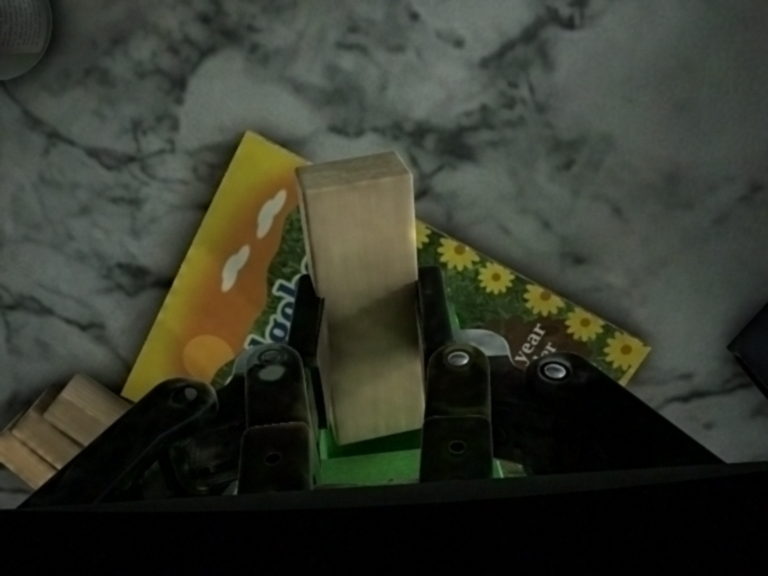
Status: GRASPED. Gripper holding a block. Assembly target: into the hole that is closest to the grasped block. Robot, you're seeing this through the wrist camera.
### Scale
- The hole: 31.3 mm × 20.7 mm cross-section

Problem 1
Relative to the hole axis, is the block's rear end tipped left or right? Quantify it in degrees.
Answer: 1° right
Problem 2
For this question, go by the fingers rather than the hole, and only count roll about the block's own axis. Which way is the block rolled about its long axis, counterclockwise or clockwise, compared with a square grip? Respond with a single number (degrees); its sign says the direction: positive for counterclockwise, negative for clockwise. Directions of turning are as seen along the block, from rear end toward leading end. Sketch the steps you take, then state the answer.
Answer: Across its leading end, its midline runs from [332, 430] to [419, 411]
Square in the fingers, that would run from [332, 424] to [421, 417]
So it's rolled about 12° counterclockwise
=> 12
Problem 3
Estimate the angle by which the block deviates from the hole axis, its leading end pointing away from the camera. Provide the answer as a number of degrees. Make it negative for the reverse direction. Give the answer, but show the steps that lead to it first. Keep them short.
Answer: If it were straight, the block would be seen about 62° from end-on
It's seen about 49° from end-on
Its rear end leans 62 - 49 = 13° towards the camera, so its leading end points away from the camera
=> 13
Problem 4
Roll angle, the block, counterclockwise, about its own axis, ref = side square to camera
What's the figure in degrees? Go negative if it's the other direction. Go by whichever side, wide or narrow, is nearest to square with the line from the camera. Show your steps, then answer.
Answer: Across its leading end, its midline runs from [332, 430] to [419, 411]
Square to the camera, that would run from [332, 426] to [420, 415]
So it's rolled about 7° counterclockwise
=> 7
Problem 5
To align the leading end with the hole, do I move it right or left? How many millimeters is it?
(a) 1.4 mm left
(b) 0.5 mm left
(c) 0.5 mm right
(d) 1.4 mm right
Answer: a
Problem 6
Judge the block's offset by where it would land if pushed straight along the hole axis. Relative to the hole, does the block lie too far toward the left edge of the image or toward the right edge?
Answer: It lies too far toward the right edge.
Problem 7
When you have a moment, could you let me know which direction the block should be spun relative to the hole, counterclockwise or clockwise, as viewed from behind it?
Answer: Clockwise
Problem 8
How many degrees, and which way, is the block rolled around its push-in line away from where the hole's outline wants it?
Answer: 11° counterclockwise.
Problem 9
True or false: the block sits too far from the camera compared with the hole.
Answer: False
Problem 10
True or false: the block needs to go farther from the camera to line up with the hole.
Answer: True
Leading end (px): [376, 421]
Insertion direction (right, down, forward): [0.13, 0.94, 0.31]
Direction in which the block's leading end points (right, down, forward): [0.09, 0.85, 0.52]
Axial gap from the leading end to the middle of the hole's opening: 6.0 mm
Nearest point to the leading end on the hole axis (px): [370, 417]
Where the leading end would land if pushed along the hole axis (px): [379, 439]
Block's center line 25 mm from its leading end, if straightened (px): [364, 339]
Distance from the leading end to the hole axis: 3.2 mm
